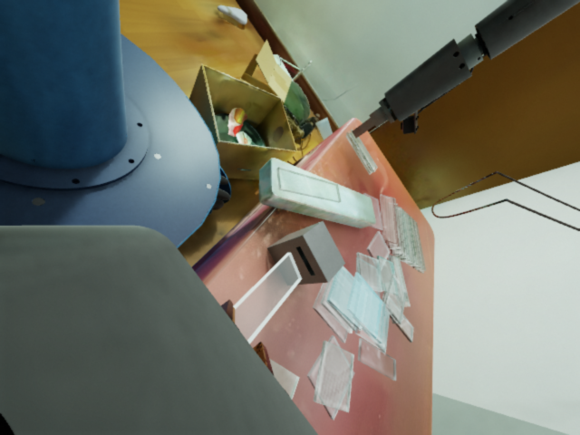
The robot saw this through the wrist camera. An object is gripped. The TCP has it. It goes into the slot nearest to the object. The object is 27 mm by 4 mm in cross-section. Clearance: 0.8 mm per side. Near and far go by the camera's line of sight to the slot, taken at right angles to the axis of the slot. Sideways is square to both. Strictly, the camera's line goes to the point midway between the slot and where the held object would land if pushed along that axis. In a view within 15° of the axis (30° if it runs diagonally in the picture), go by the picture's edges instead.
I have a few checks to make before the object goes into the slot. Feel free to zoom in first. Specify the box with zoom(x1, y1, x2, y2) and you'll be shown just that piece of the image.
zoom(170, 240, 320, 390)
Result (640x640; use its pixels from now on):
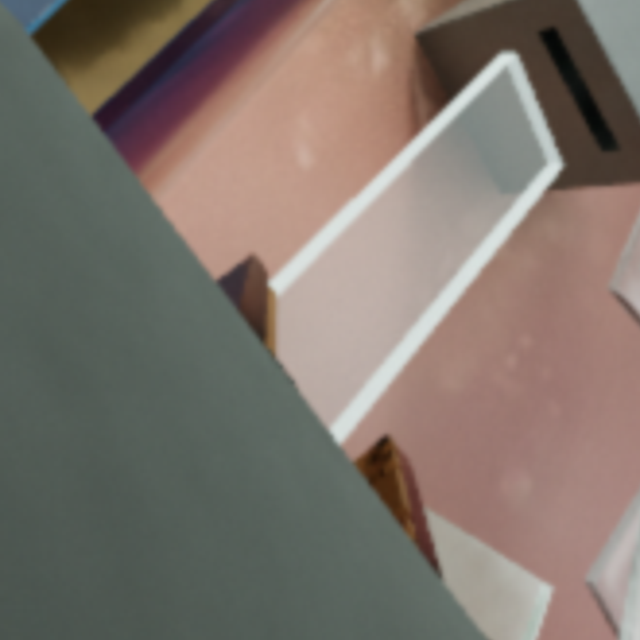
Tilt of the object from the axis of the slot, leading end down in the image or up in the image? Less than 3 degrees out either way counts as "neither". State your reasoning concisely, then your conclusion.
Leading end at (533, 110)
50 mm back along its center line: (356, 307)
If it were straight, that would be at (336, 278)
The difference has a component of 35.0 px down in the image
At about 6.51 px/mm, that's 35.0 / 6.51 = 5.4 mm
Its back end leans asin(5.4 / 50) = 6° that way, so its leading end points up in the image
So: up
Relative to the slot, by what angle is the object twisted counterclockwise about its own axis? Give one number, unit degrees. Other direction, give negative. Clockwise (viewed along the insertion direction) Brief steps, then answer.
Across its leading end, its midline runs from (509, 53) to (556, 164)
Matched to the slot, that would run from (496, 54) to (569, 165)
So it's rolled about 16° clockwise
So: -16
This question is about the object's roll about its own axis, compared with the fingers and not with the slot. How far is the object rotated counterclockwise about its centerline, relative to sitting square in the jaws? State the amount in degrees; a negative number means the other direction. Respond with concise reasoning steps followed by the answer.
Across its leading end, its midline runs from (509, 53) to (556, 164)
Square in the fingers, that would run from (496, 54) to (569, 165)
So it's rolled about 16° clockwise
So: -16
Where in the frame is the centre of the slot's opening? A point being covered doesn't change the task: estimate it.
(578, 90)
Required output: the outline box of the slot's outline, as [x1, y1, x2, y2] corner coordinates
[537, 26, 620, 151]
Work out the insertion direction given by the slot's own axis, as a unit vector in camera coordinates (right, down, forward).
[0.64, -0.37, 0.67]
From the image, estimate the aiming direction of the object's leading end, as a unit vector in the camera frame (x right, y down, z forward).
[0.58, -0.46, 0.68]
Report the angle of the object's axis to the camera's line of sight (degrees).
56 degrees
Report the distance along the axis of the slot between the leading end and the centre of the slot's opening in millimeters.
11.9 mm
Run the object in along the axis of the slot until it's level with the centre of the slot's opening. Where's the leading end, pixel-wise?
(569, 79)
